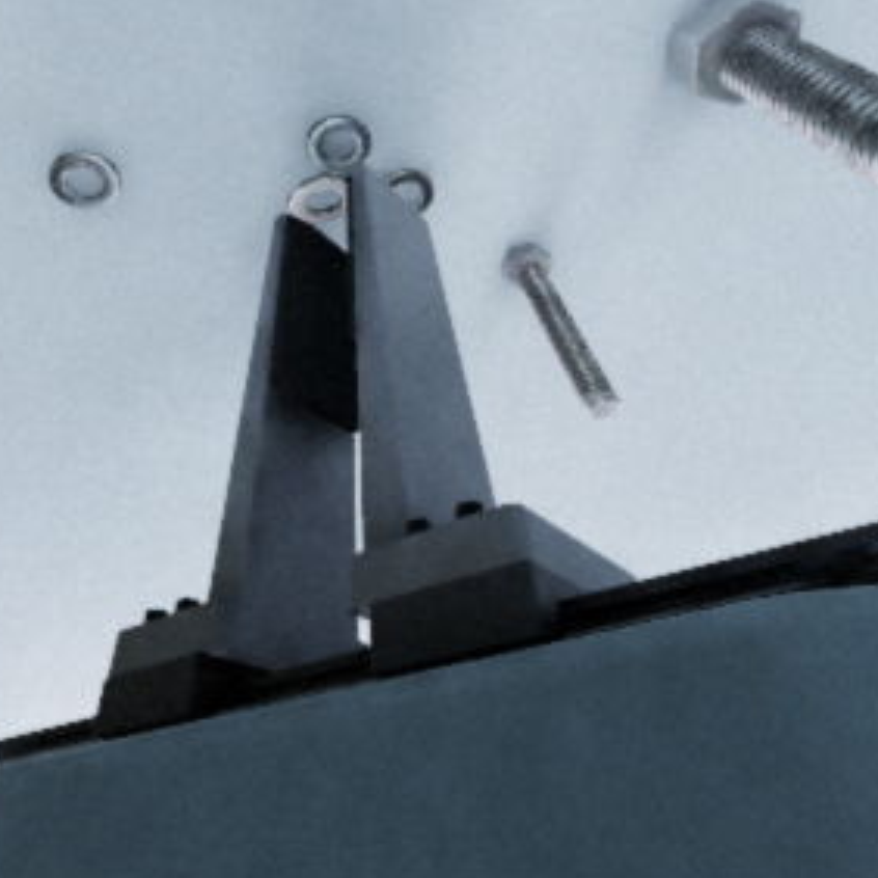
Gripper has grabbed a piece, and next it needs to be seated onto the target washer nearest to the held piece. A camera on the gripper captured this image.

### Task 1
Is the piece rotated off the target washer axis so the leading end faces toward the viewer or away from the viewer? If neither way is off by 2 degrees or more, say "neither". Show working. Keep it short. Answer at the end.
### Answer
If it were straight, the piece would be seen about 36° from end-on
It's seen about 54° from end-on
Its rear end leans 54 - 36 = 18° away from the viewer, so its leading end points toward the viewer
Final answer: Toward
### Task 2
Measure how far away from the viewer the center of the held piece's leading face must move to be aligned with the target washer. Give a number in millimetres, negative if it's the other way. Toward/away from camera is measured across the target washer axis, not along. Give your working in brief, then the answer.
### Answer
Leading end at (322, 196), target washer at (339, 146)
Gap along the axis ≈ 18.5 mm
Pushed straight on, it lands at (318, 160)
Its miss has a component of 10.4 px away from the viewer
Scale that way ≈ 2.82 px/mm
Offset = 10.4 / 2.82 = 3.7 mm
Final answer: -3.7
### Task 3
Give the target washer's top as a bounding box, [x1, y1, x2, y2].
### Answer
[306, 117, 371, 174]
